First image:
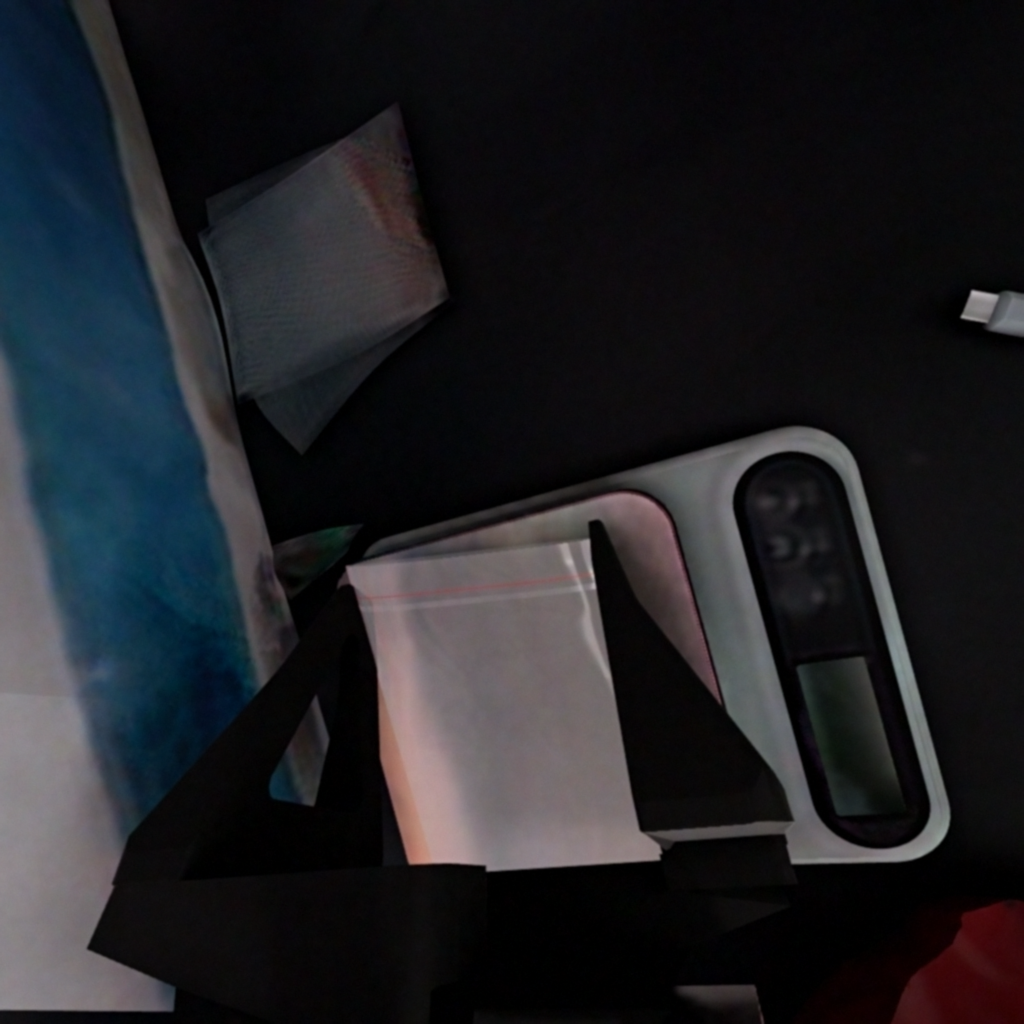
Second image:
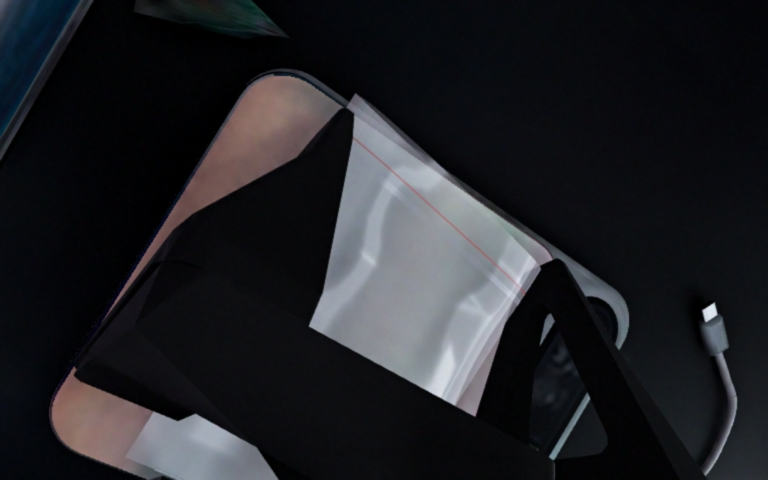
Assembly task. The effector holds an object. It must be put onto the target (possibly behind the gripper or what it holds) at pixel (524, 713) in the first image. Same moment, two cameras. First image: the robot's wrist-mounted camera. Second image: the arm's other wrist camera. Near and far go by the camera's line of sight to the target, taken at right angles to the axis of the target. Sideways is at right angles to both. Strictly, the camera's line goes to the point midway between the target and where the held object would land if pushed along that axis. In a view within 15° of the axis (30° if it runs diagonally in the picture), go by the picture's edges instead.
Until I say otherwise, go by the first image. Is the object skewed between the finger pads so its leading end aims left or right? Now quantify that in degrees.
Right, 1 degree
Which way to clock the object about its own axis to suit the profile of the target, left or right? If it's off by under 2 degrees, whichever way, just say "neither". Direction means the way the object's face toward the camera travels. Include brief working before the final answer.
Across its leading end, its midline runs from [395, 738] to [643, 702]
Matched to the target, that would run from [396, 739] to [643, 700]
So it's rolled about 1° right
Answer: neither
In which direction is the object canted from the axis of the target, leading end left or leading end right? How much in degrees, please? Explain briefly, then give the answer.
Leading end at [511, 721]
10 mm back along its center line: [503, 739]
If it were straight, that would be at [500, 738]
The difference has a component of 2.8 px right
At about 3.65 px/mm, that's 2.8 / 3.65 = 0.8 mm
Its back end leans asin(0.8 / 10) = 5° that way, so its leading end points left
Answer: Left, 5 degrees
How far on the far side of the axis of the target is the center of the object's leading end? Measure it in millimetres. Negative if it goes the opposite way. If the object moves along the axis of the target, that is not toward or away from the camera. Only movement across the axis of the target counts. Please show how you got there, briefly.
The first image: leading end at [511, 721], target at [524, 713]
The second image: leading end at [356, 345], target at [332, 339]
Let g be the gap along the axis, d the offset away from the first image's camera, and s the offset to the right in the first image
s ≈ -2.0 mm
In the first image it looks 4.0 mm out along the axis: 0.52 g + 0.85 d + 0.01 s = 4.0
In the second image it looks 5.2 mm across the axis (right is positive): -0.97 d - 0.26 s = 5.2
Solving: g = 15.6 mm, d = -4.8 mm
Answer: -4.8
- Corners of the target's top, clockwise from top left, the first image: [325, 567], [662, 477], [776, 898], [415, 898]
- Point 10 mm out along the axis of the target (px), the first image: [515, 728]
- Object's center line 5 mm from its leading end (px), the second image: [361, 352]
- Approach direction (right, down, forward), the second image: [-0.27, -0.13, 0.96]
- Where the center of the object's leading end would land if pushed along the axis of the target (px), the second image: [346, 329]
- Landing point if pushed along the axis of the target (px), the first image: [526, 698]
